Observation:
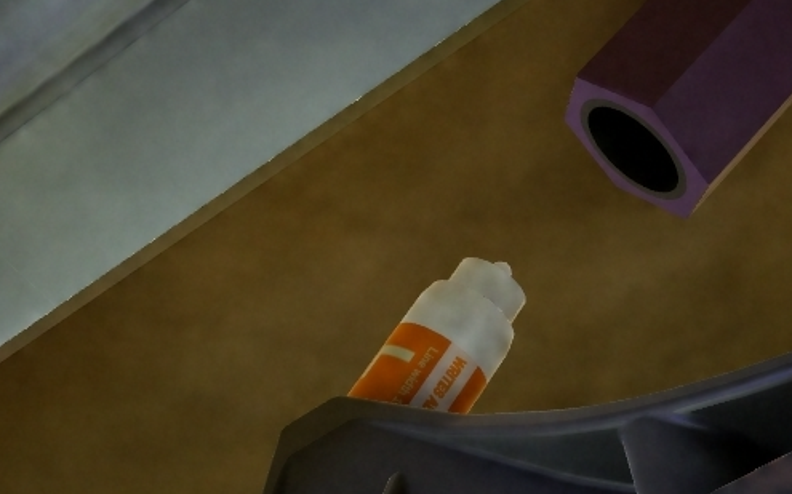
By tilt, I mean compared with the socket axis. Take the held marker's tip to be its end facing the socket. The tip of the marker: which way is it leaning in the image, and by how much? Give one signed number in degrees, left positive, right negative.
7°
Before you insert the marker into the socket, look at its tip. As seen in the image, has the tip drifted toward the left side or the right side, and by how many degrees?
The left side, 7 degrees
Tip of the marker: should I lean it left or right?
Right.
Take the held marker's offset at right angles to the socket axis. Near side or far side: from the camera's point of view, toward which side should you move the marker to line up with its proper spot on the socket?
Far side
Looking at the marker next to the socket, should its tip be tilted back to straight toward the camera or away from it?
Its tip should be tilted back toward the camera.
